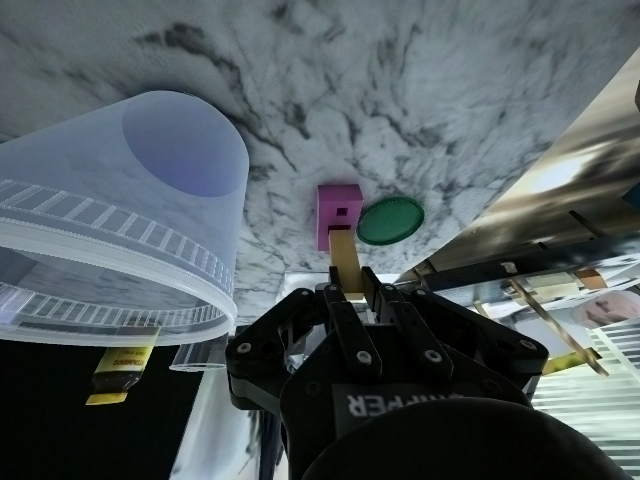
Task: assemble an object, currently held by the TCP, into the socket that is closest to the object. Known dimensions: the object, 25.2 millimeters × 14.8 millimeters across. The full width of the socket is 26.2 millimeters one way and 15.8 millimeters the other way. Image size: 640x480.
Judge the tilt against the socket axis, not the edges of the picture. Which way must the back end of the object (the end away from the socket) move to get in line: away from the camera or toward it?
Away from the camera
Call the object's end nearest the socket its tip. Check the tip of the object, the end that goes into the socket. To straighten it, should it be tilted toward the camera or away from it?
Toward the camera
